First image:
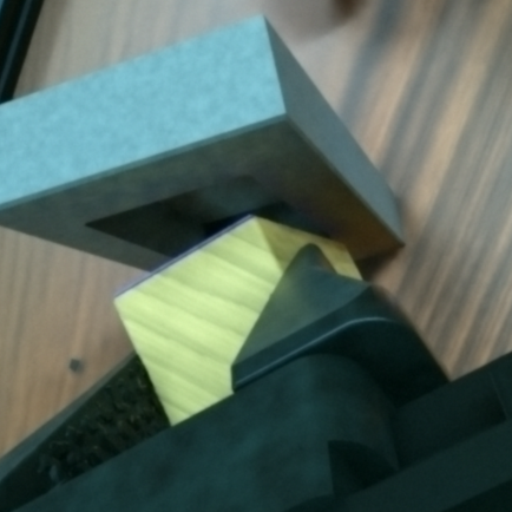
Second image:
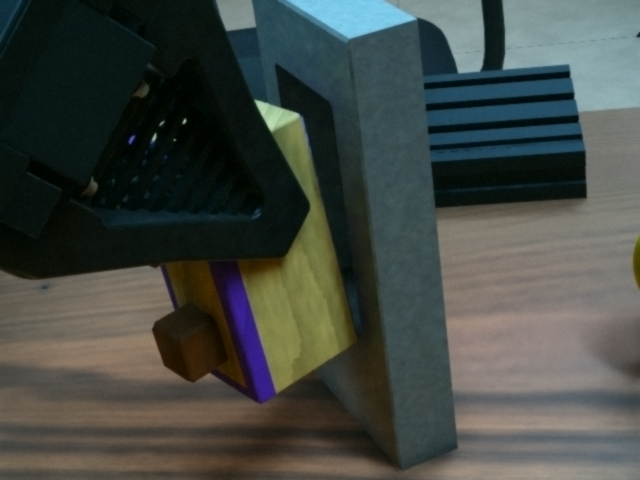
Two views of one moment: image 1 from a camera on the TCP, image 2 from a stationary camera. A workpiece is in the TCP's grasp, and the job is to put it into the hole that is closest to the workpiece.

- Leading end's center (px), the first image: (243, 264)
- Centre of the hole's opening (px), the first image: (227, 232)
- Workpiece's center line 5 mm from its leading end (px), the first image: (253, 284)
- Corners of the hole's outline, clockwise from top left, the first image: (81, 224), (247, 173), (334, 238), (213, 273)
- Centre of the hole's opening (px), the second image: (318, 201)
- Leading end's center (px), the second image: (294, 216)
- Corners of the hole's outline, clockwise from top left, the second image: (274, 61), (331, 102), (362, 340), (308, 284)
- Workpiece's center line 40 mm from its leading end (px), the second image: (160, 292)
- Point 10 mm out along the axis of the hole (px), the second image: (282, 214)
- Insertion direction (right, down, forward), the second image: [0.90, -0.31, 0.32]
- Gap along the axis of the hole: 7 mm
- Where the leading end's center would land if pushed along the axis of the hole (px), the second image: (322, 207)
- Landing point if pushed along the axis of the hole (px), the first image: (236, 231)
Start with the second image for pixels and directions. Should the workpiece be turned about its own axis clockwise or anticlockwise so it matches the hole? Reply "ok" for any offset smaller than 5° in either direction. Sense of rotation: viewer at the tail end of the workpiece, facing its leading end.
ok
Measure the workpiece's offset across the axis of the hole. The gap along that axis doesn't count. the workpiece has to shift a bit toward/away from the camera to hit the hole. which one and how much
away, 1 mm
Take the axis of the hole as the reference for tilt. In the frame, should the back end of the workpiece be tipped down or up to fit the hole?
up
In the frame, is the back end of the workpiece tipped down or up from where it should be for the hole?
down
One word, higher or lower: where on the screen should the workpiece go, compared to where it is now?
higher
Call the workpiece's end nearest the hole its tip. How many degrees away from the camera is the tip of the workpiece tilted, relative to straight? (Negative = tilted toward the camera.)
10°
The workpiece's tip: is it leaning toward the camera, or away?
away
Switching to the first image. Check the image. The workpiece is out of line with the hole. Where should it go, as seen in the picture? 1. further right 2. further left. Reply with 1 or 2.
2
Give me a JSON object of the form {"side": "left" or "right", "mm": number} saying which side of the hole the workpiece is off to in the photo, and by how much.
{"side": "right", "mm": 2}
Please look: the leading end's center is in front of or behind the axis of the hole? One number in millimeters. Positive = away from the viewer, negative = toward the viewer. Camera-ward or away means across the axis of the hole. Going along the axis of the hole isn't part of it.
0
